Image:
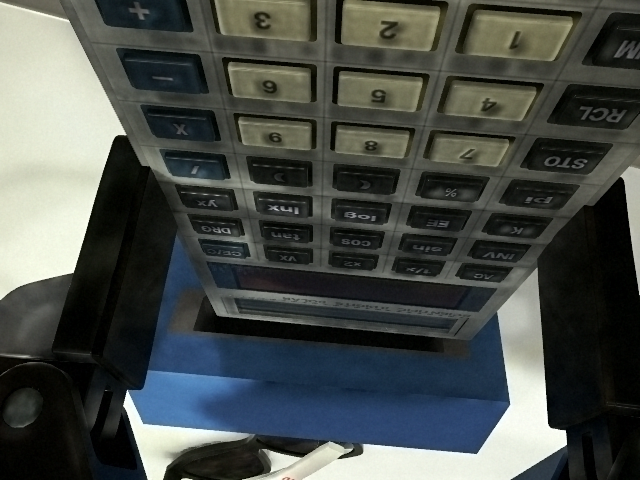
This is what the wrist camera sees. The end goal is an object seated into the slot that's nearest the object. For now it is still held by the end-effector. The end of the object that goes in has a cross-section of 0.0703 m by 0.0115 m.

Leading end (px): (344, 309)
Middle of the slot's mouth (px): (319, 322)
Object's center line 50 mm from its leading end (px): (355, 232)
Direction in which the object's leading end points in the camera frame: [-0.01, 0.42, 0.91]
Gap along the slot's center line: 9.4 mm
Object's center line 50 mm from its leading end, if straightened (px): (361, 181)
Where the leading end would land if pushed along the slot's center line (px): (342, 327)
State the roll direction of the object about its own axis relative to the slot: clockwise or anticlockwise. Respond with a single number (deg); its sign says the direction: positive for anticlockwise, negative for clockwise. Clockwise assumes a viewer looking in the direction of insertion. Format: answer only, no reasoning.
-1
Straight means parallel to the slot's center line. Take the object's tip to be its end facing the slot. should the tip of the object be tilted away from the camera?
no
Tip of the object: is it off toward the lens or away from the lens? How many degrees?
Away from the lens, 15°
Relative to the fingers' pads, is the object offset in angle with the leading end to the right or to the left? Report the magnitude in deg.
0°
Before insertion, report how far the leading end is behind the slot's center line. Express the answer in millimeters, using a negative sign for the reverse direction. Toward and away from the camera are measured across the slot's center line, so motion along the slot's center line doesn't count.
-1.0
